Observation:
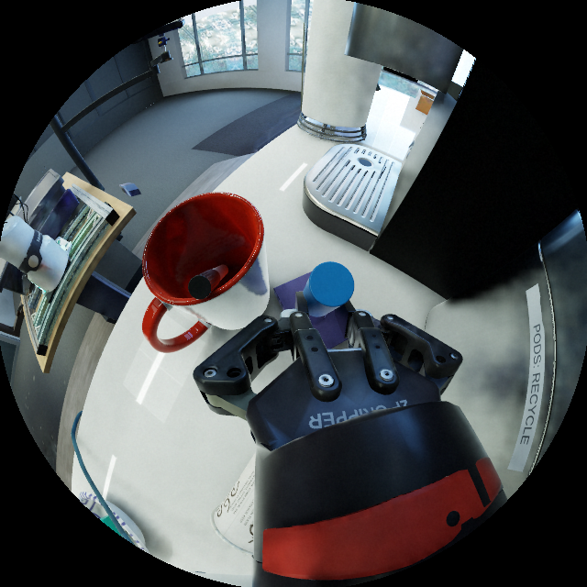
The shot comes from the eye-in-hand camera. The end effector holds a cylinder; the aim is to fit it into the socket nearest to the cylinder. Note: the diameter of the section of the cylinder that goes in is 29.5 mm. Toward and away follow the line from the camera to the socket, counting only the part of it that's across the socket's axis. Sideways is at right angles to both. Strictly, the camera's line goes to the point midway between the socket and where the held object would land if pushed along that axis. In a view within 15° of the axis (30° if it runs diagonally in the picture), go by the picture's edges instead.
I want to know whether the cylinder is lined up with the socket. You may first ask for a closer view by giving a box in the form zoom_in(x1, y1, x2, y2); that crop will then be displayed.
zoom_in(260, 240, 360, 340)
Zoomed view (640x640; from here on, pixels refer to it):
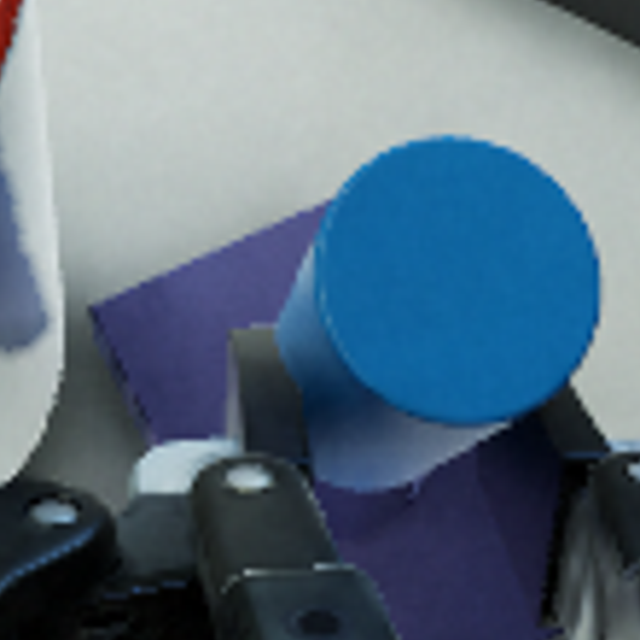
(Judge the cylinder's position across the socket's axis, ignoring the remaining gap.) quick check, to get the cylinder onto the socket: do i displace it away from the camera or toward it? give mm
toward the camera, 2.8 mm
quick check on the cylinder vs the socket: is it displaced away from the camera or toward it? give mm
away from the camera, 2.8 mm
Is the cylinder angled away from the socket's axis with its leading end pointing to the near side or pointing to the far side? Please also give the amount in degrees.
7 deg to the far side
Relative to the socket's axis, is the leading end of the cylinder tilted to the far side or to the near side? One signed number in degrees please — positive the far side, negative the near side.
+7
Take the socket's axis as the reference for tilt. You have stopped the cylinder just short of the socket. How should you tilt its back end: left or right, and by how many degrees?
Left, 4°
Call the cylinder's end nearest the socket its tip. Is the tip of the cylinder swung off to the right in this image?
No.
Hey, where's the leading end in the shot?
[363, 386]
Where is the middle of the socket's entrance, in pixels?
[332, 445]
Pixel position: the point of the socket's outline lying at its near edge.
[293, 532]
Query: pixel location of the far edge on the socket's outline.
[370, 361]
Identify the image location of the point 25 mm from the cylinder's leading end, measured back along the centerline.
[396, 349]
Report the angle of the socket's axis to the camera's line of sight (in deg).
17
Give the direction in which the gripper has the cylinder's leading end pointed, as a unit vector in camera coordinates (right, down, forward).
[-0.05, 0.21, 0.98]
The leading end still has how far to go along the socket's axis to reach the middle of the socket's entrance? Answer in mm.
Can't tell exactly at this size: about 18 to 40 mm. A closer look would help.
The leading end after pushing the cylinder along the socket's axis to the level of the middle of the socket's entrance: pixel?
[342, 431]
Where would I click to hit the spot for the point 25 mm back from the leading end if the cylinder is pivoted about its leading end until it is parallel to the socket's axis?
[392, 321]
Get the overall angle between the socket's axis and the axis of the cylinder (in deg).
8
